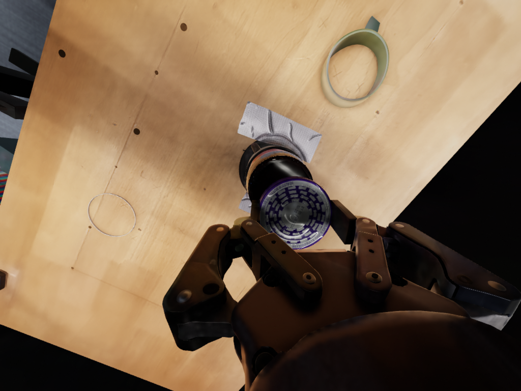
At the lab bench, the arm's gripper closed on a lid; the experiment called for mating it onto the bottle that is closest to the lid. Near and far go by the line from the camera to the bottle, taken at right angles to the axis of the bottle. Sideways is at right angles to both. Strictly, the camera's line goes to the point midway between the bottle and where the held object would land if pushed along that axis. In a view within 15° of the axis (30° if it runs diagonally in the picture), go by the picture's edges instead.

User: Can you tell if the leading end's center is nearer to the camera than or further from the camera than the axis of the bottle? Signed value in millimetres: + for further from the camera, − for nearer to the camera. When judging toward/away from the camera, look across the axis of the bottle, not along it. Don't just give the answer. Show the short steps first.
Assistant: Leading end at (293, 212), bottle at (281, 191)
Gap along the axis ≈ 8.5 mm
Pushed straight on, it lands at (291, 209)
Its miss has a component of 20.8 px further from the camera
Scale that way ≈ 1.0 px/mm
Offset = 20.8 / 1.0 = 20.8 mm
=> 20.8

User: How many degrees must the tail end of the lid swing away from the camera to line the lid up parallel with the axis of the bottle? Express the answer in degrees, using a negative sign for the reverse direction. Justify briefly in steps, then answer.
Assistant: If it were straight, the lid would be seen about 24° from end-on
It's seen about 20° from end-on
Its tail end leans 24 - 20 = 4° nearer to the camera, so its leading end points further from the camera
=> 4

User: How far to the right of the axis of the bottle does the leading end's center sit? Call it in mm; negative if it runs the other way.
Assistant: 0.9
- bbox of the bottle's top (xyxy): [250, 159, 313, 220]
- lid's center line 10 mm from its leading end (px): (295, 216)
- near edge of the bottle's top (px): (267, 162)
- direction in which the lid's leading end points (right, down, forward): [-0.02, -0.20, 0.98]
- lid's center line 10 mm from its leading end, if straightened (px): (295, 217)
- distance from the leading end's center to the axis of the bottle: 20.9 mm
